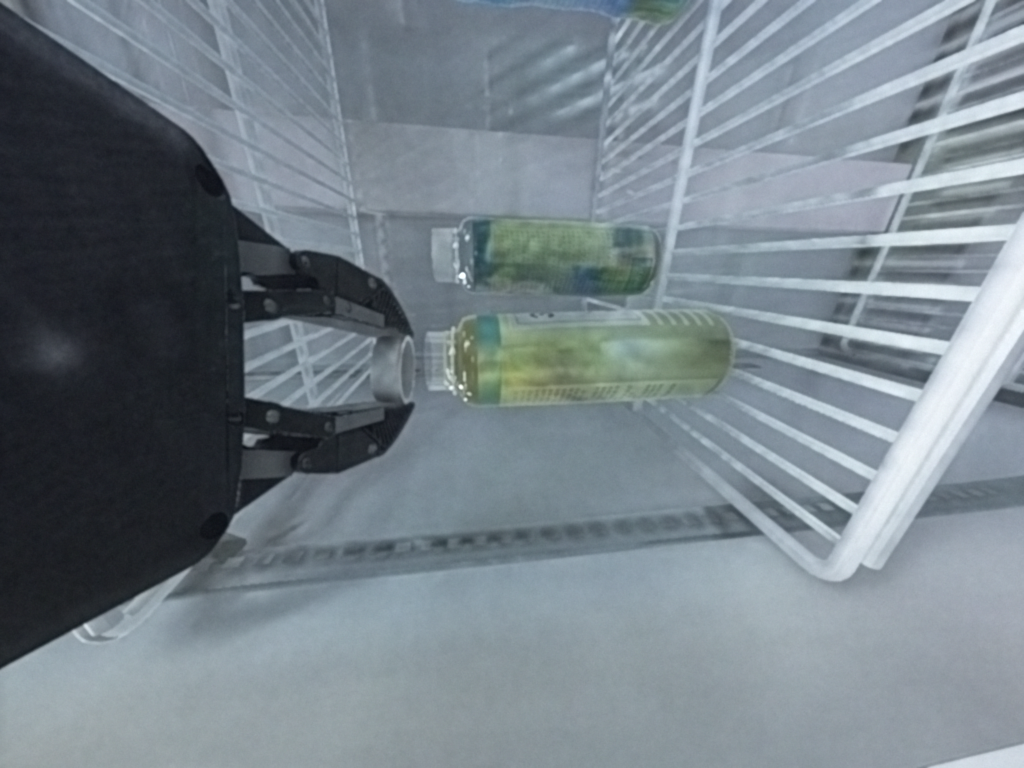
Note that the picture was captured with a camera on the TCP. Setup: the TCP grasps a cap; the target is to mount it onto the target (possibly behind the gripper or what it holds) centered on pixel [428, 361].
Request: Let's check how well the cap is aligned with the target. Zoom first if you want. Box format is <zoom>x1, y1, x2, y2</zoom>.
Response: <zoom>360, 330, 480, 450</zoom>
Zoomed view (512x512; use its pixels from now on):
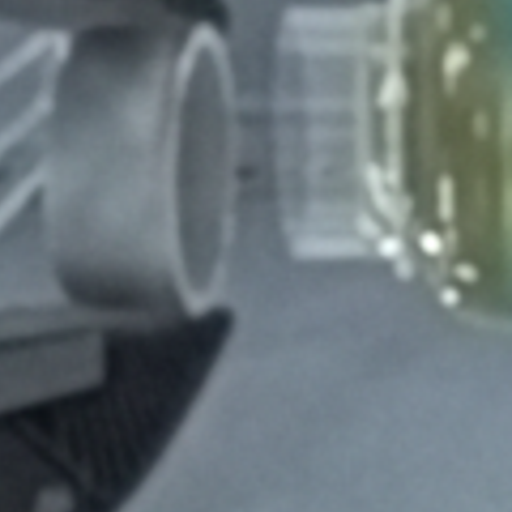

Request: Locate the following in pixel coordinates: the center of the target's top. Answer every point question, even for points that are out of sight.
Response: [292, 134]

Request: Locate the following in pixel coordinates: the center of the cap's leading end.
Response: [206, 171]

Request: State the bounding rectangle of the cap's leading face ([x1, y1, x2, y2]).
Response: [171, 25, 234, 314]

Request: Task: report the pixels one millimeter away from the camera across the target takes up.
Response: 1.0

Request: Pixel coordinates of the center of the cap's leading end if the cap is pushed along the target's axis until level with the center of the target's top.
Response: [296, 168]

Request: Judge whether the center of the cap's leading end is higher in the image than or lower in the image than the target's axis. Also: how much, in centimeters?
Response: lower, 0.5 cm

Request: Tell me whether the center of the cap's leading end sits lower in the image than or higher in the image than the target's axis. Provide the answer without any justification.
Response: lower

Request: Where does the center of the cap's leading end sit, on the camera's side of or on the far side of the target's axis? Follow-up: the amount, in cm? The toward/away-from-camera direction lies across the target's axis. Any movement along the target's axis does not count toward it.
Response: Hard to tell from this view: probably between 0.3 cm to the camera's side and 1.5 cm to the far side. A closer look or another angle would help.

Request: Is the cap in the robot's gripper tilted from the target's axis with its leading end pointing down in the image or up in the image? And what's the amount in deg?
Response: down, 3°

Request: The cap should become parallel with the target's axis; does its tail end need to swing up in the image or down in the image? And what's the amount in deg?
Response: down, 3°
